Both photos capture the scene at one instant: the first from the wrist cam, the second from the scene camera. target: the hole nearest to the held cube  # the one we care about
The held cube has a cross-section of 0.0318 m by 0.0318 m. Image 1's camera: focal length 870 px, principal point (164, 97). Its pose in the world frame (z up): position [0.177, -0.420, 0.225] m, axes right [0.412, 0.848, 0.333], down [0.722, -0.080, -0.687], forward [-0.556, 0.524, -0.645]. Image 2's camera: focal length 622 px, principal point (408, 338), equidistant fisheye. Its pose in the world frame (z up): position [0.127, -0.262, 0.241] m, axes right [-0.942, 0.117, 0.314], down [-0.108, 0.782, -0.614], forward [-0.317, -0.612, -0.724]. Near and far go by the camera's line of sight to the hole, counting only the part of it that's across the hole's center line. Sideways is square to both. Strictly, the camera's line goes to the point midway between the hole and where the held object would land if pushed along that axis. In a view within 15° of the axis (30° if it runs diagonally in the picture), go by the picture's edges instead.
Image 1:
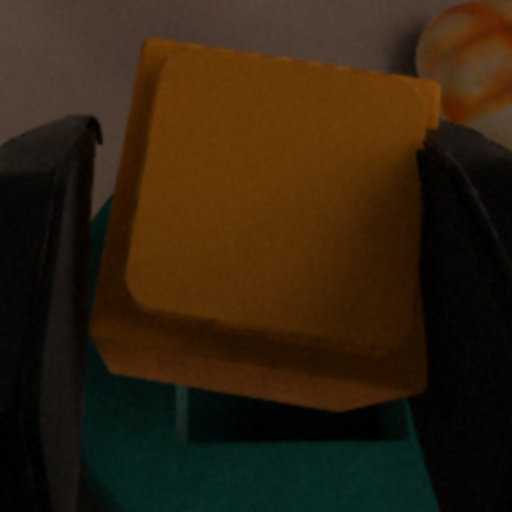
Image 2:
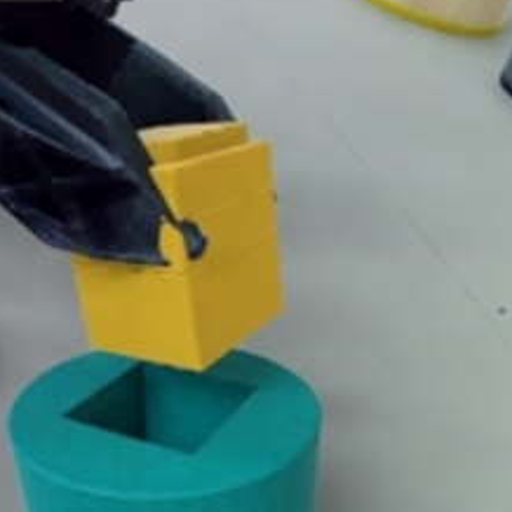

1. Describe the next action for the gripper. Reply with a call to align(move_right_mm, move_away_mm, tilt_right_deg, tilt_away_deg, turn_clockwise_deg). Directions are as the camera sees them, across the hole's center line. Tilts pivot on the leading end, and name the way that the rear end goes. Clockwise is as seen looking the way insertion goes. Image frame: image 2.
align(-6.1, -3.9, 9, 1, -9)
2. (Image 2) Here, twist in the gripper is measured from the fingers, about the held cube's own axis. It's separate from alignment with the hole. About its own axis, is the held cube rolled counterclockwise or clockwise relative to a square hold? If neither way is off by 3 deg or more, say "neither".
clockwise
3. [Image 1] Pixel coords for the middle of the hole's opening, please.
(284, 325)
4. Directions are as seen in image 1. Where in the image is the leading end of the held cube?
(239, 274)
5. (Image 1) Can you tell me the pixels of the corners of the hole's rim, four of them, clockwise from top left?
(175, 225), (382, 220), (409, 441), (175, 442)
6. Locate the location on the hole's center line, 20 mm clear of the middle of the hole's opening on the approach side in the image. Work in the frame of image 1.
(288, 287)
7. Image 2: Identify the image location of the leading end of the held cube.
(187, 328)
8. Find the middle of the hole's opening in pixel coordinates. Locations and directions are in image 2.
(163, 401)
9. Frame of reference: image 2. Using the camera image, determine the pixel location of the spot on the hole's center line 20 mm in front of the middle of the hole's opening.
(160, 317)
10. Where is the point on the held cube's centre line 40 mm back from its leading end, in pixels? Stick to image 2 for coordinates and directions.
(163, 146)
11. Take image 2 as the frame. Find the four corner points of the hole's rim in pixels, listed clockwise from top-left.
(60, 416), (141, 360), (259, 386), (193, 455)
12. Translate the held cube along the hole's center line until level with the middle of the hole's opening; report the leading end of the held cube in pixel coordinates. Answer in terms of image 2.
(189, 392)
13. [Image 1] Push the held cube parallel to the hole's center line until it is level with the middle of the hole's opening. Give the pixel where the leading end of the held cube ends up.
(241, 305)
